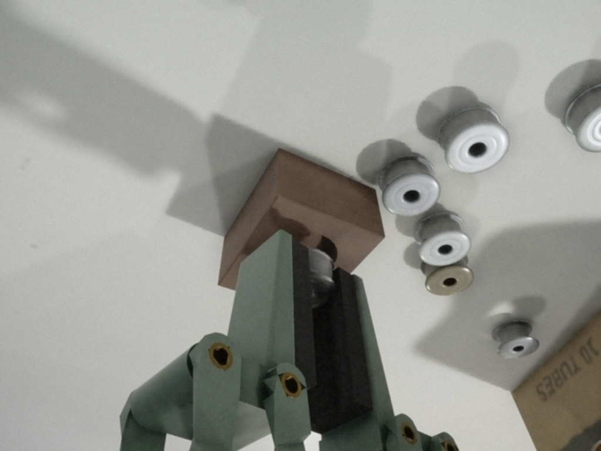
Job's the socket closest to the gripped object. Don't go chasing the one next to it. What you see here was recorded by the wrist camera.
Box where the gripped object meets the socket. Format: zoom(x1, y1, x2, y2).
zoom(250, 210, 400, 360)
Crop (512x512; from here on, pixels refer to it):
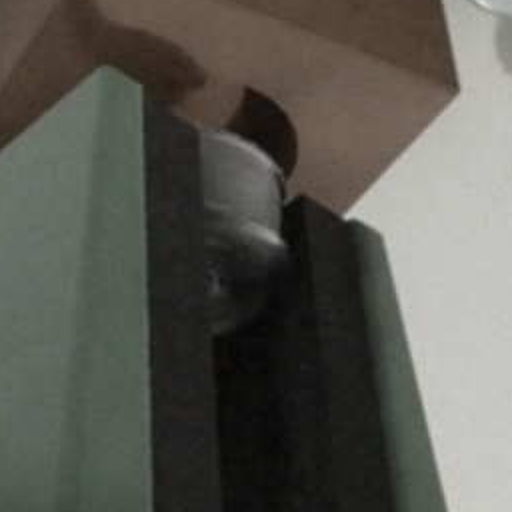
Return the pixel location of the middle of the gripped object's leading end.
[180, 191]
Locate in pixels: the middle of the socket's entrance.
[186, 153]
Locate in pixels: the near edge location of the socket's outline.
[184, 75]
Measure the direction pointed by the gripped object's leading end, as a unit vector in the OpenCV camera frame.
[-0.02, -0.70, 0.71]
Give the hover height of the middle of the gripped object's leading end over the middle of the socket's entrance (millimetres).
8.5
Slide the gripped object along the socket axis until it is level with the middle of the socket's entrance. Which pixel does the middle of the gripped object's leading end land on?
[178, 132]
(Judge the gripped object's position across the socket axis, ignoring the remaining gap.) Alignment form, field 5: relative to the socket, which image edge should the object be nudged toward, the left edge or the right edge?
Right edge
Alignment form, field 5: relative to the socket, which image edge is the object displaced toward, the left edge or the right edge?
Left edge
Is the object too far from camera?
No
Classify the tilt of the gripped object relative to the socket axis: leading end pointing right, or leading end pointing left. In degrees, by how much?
0°
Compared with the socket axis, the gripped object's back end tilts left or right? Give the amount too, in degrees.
0°
